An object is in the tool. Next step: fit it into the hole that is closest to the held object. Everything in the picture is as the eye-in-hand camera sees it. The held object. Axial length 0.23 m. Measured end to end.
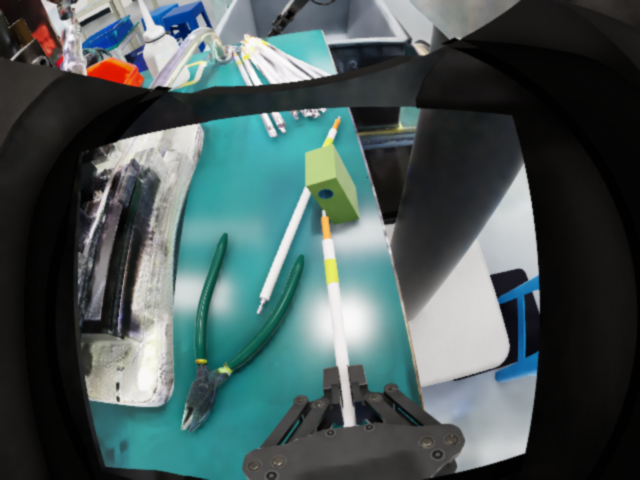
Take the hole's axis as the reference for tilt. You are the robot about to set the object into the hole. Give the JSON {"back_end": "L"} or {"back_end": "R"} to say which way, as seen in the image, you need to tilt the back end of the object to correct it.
{"back_end": "L"}

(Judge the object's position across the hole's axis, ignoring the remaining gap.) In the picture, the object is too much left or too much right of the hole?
Too much left

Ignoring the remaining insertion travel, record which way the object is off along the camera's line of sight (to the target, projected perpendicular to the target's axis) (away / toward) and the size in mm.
Away, 5 mm

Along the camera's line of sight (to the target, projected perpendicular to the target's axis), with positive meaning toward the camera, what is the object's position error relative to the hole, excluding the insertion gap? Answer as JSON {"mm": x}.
{"mm": -5}
